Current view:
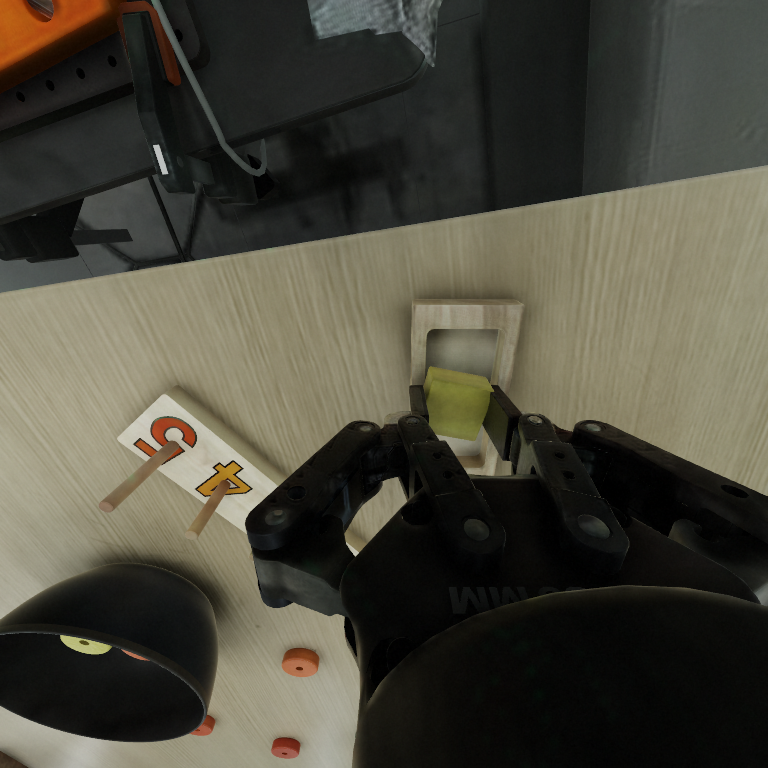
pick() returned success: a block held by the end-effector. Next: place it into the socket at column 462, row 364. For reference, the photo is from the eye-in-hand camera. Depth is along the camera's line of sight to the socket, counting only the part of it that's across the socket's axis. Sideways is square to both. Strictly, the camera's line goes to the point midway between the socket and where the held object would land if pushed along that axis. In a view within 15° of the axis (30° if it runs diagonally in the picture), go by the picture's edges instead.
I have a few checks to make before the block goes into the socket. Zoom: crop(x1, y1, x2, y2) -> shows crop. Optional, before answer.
crop(320, 310, 550, 540)
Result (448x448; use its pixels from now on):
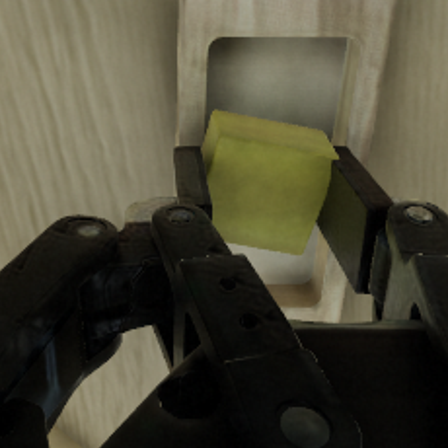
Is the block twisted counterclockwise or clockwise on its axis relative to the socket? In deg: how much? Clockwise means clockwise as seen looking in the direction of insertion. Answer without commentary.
Clockwise, 11 degrees
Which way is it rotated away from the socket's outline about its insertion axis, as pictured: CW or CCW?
CW
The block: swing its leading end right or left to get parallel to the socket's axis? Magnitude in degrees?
0 degrees
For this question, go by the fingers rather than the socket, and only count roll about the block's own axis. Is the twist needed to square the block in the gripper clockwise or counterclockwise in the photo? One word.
counterclockwise
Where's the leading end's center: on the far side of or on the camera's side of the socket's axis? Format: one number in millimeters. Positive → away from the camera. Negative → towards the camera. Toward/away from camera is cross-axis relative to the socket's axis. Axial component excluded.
+13
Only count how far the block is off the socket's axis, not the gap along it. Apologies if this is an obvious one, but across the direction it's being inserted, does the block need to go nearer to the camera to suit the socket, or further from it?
nearer
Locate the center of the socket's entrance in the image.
(278, 106)
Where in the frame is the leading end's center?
(252, 167)
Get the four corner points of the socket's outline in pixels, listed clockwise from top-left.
(208, 36), (363, 37), (341, 169), (201, 168)
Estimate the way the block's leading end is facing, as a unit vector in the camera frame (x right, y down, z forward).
[0.03, -0.44, 0.90]
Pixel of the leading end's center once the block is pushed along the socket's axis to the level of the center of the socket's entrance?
(250, 162)
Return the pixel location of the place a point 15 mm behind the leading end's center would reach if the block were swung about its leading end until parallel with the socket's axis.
(261, 194)
